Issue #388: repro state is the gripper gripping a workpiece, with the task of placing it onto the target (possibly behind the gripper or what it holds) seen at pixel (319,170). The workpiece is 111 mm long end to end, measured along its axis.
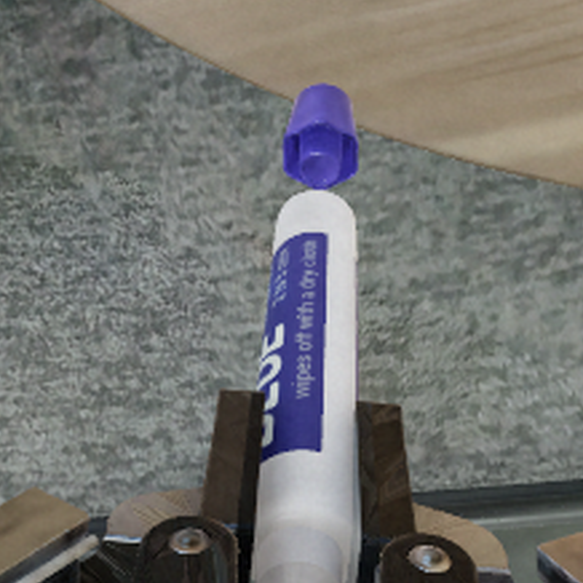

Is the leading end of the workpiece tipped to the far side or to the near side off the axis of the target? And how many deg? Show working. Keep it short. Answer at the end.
Leading end at (316, 224)
50 mm back along its center line: (309, 370)
If it were straight, that would be at (306, 391)
The difference has a component of 20.1 px to the near side
At about 4.27 px/mm, that's 20.1 / 4.27 = 4.7 mm
Its back end leans asin(4.7 / 50) = 5° that way, so its leading end points to the far side
=> Far side, 5°
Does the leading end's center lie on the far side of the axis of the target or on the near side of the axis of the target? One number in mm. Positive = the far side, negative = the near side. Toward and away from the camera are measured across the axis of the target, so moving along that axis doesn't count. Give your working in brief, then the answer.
Leading end at (316, 224), target at (319, 170)
Gap along the axis ≈ 24.8 mm
Pushed straight on, it lands at (320, 162)
Its miss has a component of 8.1 px to the near side
Scale that way ≈ 3.55 px/mm
Offset = 8.1 / 3.55 = 2.3 mm
=> -2.3
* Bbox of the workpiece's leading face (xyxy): [277, 189, 355, 258]
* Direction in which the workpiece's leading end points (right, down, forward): [0.00, -0.37, 0.93]
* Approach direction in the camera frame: [0.01, -0.46, 0.89]
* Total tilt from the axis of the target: 5°
